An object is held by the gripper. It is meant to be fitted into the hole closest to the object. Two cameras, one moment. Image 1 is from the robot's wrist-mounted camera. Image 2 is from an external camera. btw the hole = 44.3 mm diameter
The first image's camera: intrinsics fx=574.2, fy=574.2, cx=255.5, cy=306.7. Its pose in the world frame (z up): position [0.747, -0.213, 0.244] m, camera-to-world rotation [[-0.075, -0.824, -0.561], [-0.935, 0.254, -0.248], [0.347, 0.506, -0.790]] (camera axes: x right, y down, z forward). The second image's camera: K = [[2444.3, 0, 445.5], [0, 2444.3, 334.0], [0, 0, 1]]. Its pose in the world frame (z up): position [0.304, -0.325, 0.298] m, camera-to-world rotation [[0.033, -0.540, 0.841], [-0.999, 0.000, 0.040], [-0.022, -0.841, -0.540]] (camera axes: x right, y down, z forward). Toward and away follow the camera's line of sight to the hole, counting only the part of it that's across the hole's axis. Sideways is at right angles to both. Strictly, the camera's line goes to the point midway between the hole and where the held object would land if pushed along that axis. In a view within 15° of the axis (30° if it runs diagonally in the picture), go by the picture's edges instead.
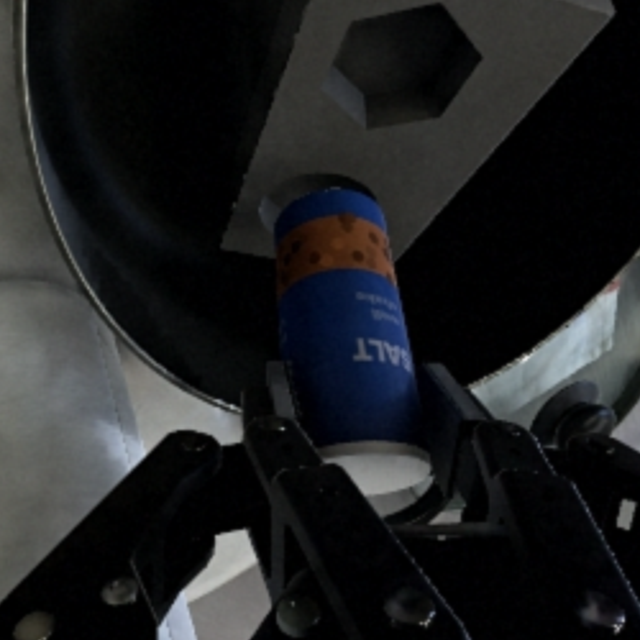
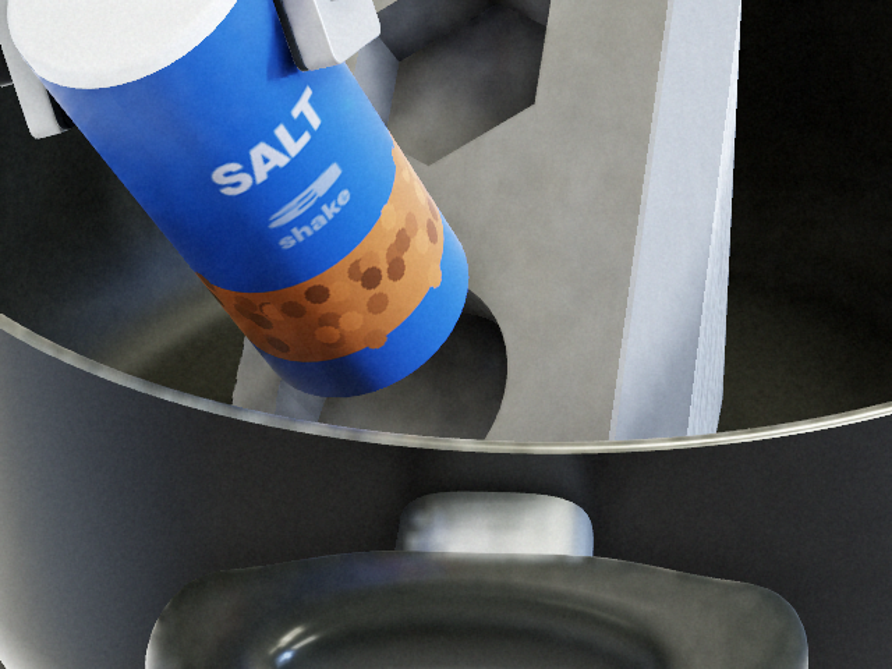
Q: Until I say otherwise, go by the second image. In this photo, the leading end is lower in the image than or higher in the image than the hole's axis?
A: Higher
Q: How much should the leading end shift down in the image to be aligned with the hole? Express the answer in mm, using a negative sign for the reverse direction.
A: 7.5
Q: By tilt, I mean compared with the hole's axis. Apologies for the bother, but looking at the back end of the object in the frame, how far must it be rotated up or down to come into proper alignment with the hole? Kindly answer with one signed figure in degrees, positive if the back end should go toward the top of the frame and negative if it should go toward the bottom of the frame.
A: -6°
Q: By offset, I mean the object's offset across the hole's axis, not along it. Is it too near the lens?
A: No
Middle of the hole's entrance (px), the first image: (318, 212)
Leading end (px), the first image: (328, 226)
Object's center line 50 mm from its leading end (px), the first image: (343, 350)
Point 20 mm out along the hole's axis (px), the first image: (318, 256)
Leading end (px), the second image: (364, 303)
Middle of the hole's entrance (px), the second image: (389, 389)
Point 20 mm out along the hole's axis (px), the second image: (337, 339)
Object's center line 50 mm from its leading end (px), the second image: (239, 129)
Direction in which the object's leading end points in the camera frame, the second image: [0.36, 0.52, 0.77]
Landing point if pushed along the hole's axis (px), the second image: (398, 337)
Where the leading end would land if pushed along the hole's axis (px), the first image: (327, 196)
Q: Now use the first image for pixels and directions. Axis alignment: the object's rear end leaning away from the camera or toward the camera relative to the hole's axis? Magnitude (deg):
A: Toward, 5°
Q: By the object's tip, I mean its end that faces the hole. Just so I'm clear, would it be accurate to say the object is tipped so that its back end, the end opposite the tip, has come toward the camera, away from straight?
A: Yes
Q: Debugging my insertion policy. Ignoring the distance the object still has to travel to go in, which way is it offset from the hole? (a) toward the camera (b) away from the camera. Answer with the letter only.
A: a
